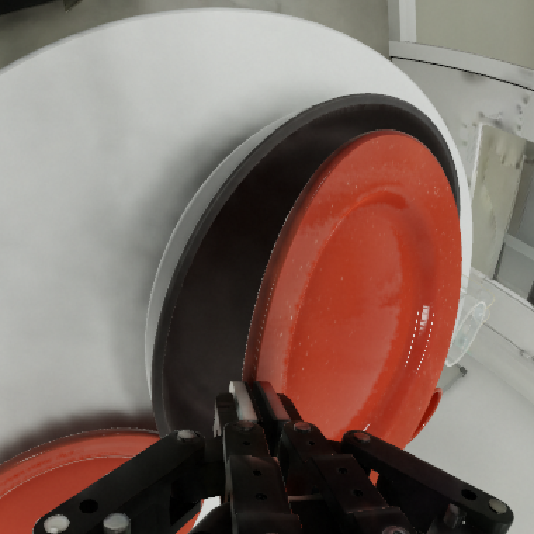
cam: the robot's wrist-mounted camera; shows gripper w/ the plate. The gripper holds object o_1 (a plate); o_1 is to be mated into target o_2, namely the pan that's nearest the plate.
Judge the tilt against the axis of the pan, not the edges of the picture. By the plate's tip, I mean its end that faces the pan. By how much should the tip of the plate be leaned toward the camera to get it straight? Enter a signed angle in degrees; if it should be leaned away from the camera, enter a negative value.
2°

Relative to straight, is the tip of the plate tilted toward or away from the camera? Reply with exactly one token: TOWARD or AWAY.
AWAY

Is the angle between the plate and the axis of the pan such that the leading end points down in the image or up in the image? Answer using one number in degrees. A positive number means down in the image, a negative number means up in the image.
+13

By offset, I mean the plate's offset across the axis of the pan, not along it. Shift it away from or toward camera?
Away

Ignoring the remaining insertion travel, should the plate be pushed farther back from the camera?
Yes.

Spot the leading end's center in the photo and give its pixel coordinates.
[361, 334]

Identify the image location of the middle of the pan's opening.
[350, 321]

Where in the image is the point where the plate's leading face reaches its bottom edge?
[314, 451]

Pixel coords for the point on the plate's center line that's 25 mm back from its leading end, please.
[394, 346]

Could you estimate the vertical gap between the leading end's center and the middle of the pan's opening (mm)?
20.3 mm

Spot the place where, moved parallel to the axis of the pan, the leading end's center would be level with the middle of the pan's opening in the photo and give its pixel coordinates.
[339, 319]

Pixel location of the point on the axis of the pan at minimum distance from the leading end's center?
[371, 336]
